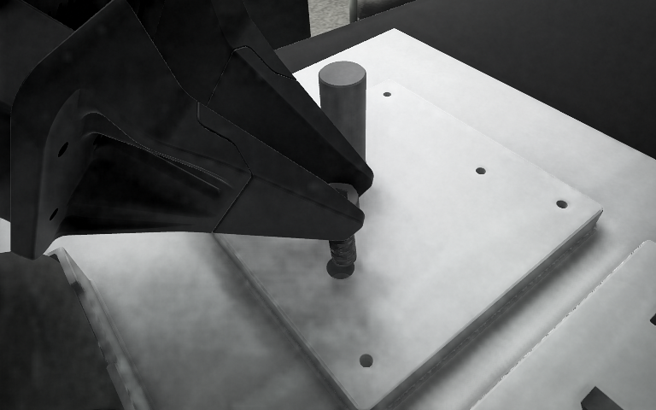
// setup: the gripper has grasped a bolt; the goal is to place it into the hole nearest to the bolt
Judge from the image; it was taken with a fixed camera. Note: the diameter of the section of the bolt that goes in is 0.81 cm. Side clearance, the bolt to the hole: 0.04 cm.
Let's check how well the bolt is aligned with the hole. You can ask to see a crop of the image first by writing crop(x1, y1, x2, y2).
crop(300, 220, 400, 320)
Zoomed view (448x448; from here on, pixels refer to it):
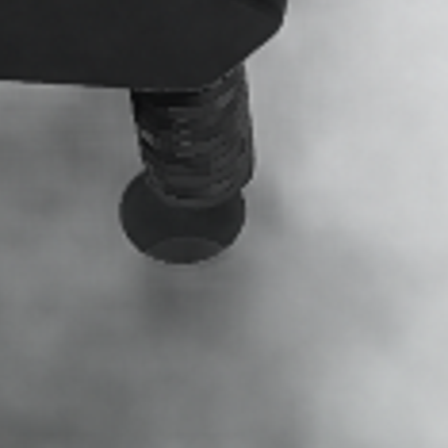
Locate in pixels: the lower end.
(199, 166)
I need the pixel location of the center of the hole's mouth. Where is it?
(182, 209)
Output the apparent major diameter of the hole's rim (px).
124
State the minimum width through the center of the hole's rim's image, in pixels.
102
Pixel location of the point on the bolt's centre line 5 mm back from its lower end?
(193, 124)
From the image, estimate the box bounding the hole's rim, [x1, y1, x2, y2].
[121, 159, 244, 261]
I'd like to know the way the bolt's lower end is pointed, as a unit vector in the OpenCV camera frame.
[0.11, 0.68, 0.73]
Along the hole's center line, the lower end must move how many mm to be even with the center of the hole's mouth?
1 mm
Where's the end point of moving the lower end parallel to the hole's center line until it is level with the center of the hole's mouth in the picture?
(200, 173)
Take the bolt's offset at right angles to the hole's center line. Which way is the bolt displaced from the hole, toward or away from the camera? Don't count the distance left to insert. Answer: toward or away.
away
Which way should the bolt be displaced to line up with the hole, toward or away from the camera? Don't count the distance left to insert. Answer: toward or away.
toward
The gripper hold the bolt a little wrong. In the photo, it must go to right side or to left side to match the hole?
Left side
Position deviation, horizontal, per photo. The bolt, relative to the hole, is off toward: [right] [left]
Right
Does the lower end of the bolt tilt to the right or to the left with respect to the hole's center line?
Right
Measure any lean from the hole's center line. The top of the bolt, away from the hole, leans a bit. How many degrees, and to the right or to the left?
3° to the left
